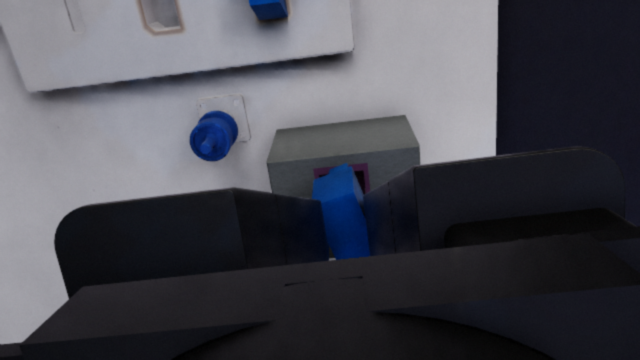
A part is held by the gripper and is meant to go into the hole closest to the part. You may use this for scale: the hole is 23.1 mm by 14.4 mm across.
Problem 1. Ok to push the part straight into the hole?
Not yet. Turn the part 15° clockwise, as seen from its back end. Move the part 6.9 mm further from the camera. Then guide it straight in.

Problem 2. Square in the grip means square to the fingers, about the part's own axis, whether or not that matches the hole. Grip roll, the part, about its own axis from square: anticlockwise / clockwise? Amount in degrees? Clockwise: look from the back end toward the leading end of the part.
14° anticlockwise
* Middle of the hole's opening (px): (345, 205)
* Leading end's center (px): (344, 189)
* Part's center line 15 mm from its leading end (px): (345, 212)
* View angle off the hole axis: 27°
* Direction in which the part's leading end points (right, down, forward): [0.03, -0.41, 0.91]
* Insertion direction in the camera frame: [0.02, -0.40, 0.92]
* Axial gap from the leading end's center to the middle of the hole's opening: 2.9 mm
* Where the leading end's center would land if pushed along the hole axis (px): (344, 185)
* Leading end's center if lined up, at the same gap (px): (345, 209)
